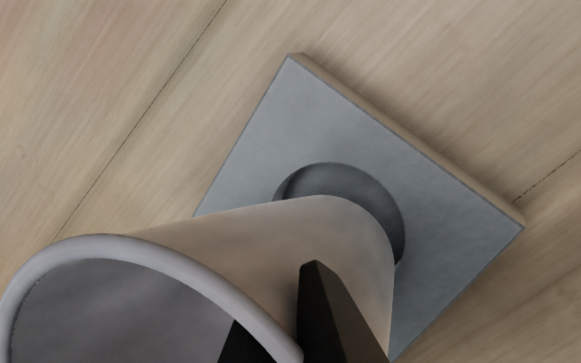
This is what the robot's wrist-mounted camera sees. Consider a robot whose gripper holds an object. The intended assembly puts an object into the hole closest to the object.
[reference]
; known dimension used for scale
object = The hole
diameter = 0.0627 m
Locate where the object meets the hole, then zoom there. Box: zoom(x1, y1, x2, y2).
zoom(180, 93, 450, 363)
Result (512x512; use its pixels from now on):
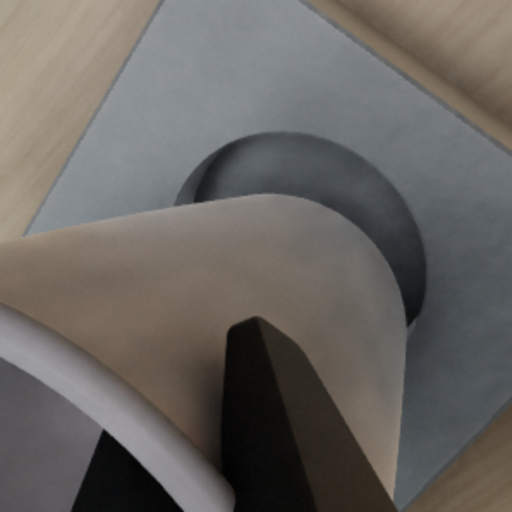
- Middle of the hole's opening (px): [290, 263]
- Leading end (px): [286, 310]
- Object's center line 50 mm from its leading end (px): [189, 413]
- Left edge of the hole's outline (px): [166, 246]
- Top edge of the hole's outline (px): [293, 131]
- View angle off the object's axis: 31°
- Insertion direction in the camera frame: [0.37, -0.25, 0.90]
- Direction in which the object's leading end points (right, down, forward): [0.42, -0.25, 0.87]
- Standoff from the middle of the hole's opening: 6.8 mm
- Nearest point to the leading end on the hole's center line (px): [281, 273]
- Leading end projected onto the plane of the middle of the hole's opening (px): [295, 299]
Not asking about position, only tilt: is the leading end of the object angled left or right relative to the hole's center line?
Right
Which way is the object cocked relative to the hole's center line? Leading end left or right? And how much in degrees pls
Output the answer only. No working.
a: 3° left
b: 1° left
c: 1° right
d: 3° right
d
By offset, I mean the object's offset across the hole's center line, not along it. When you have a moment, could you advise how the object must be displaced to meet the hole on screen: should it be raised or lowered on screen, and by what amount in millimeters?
Raised, 8.8 mm
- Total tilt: 3°
